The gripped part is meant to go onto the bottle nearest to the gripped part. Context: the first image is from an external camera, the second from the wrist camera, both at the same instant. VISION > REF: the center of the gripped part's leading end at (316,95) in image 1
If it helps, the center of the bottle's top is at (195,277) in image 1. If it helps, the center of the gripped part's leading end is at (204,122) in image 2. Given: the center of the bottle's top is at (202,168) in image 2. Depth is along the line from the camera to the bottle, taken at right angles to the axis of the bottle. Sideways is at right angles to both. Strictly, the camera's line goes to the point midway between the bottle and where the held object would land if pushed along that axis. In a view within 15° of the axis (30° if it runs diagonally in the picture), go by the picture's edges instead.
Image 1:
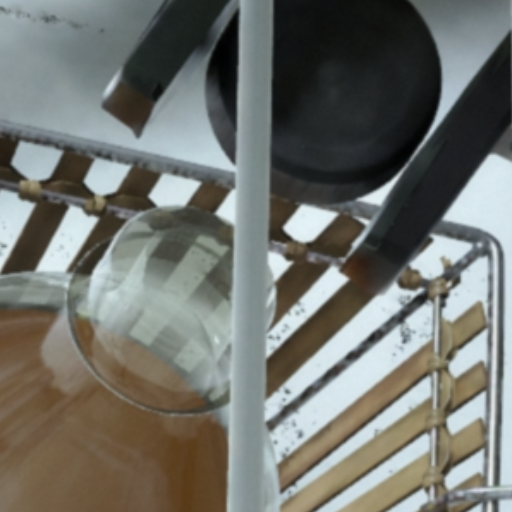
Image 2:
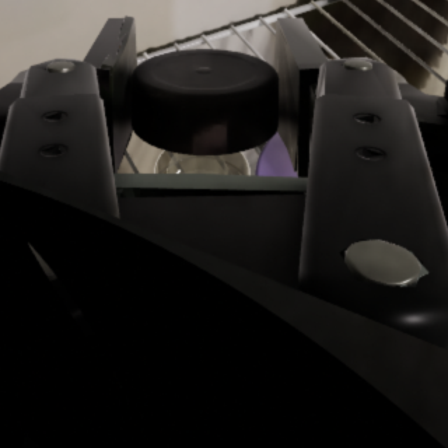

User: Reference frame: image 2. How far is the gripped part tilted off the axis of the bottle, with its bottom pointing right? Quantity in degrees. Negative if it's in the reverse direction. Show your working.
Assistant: Bottom at (204,122)
10 mm back along its center line: (204,77)
If it were straight, that would be at (205,87)
The difference has a component of 1.0 px left
At about 5.01 px/mm, that's 1.0 / 5.01 = 0.2 mm
Its rear end leans asin(0.2 / 10) = 1° that way, so its bottom points right
So: 1

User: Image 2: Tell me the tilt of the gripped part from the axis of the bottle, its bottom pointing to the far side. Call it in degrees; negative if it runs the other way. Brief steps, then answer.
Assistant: If it were straight, the gripped part would be seen about 44° from end-on
It's seen about 65° from end-on
Its rear end leans 65 - 44 = 21° to the far side, so its bottom points to the near side
So: -21

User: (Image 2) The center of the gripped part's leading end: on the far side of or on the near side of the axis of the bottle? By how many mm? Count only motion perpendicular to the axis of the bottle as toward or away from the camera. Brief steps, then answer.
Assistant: Image 2: bottom at (204,122), bottle at (202,168)
Image 1: bottom at (316,95), bottle at (195,277)
Let g be the gap along the axis, d the offset away from image 2's camera, and s the offset to the right in image 2
s ≈ 0.2 mm
In image 2 it looks 9.5 mm out along the axis: 0.64 g + 0.77 d = 9.5
In image 1 it looks 29.2 mm out along the axis: 0.6 g - 0.8 d + 0.04 s = 29.2
Solving: g = 30.9 mm, d = -13.3 mm
So: 13.3 mm to the near side
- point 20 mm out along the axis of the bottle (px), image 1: (244,201)
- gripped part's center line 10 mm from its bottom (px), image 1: (329,75)
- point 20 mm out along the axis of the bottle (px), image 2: (203,113)
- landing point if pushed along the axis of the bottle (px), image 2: (202,212)
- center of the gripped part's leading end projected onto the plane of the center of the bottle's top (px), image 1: (239,215)
